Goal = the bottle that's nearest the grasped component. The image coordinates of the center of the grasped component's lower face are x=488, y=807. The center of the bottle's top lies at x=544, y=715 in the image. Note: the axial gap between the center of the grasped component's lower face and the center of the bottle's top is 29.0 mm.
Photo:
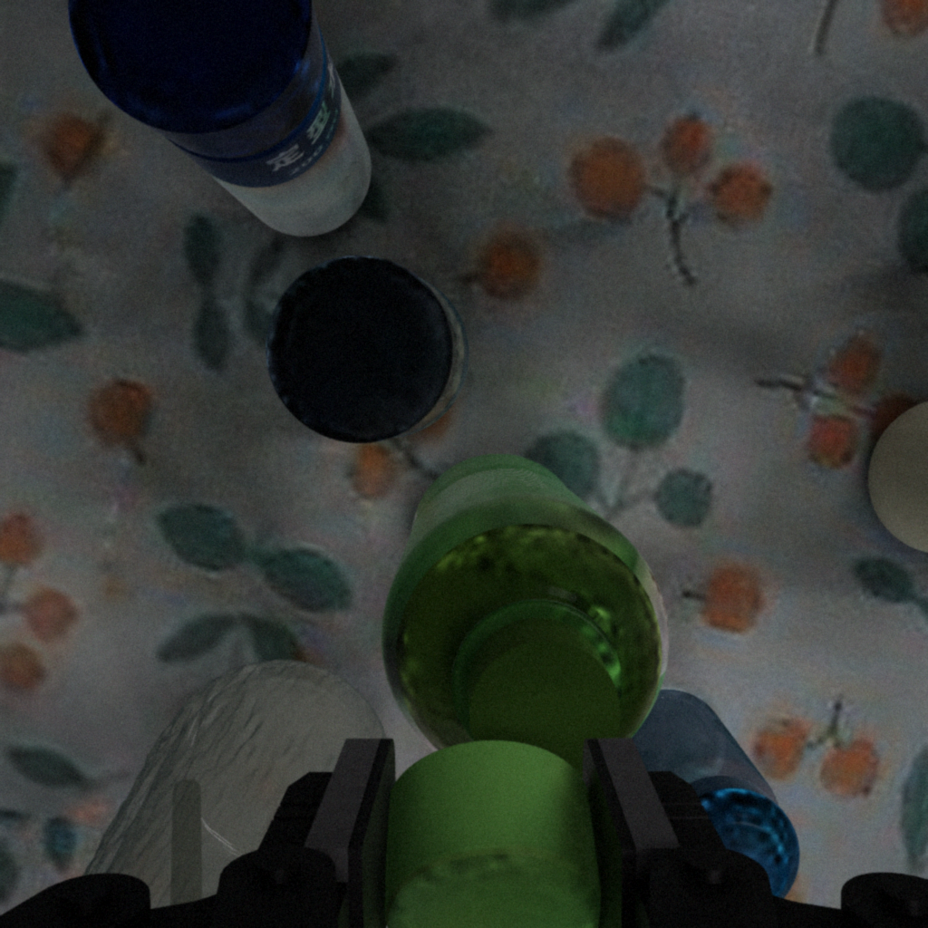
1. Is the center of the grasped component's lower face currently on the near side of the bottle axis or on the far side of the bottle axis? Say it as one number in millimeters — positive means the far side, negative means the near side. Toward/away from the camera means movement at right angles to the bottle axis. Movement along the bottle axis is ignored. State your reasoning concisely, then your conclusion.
Leading end at x=488, y=807, bottle at x=544, y=715
Gap along the axis ≈ 29.0 mm
Pushed straight on, it lands at x=483, y=737
Its miss has a component of 12.5 px to the far side
Scale that way ≈ 5.66 px/mm
Offset = 12.5 / 5.66 = 2.2 mm
Answer: +2.2

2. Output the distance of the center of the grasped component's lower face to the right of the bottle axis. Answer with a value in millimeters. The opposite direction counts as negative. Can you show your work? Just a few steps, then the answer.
Leading end at x=488, y=807, bottle at x=544, y=715
Gap along the axis ≈ 29.0 mm
Pushed straight on, it lands at x=483, y=737
Its miss has a component of 64.5 px left
Scale that way ≈ 5.81 px/mm
Offset = 64.5 / 5.81 = 11.1 mm
Answer: -11.1

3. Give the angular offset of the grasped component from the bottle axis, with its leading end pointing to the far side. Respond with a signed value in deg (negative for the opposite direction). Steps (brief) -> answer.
Leading end at x=488, y=807
10 mm back along its center line: x=491, y=868
If it were straight, that would be at x=490, y=838
The difference has a component of 34.9 px to the far side
At about 7.11 px/mm, that's 34.9 / 7.11 = 4.9 mm
Its tail end leans asin(4.9 / 10) = 29° that way, so its leading end points to the near side
Answer: -29
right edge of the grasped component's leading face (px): x=589, y=796
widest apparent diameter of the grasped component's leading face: 202 px
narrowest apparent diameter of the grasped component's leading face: 129 px
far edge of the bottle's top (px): x=556, y=788
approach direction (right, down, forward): [-0.01, -0.08, 1.00]
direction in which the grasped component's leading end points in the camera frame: [-0.03, -0.56, 0.83]
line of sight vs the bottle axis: 19°
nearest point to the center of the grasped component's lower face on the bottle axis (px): x=561, y=780
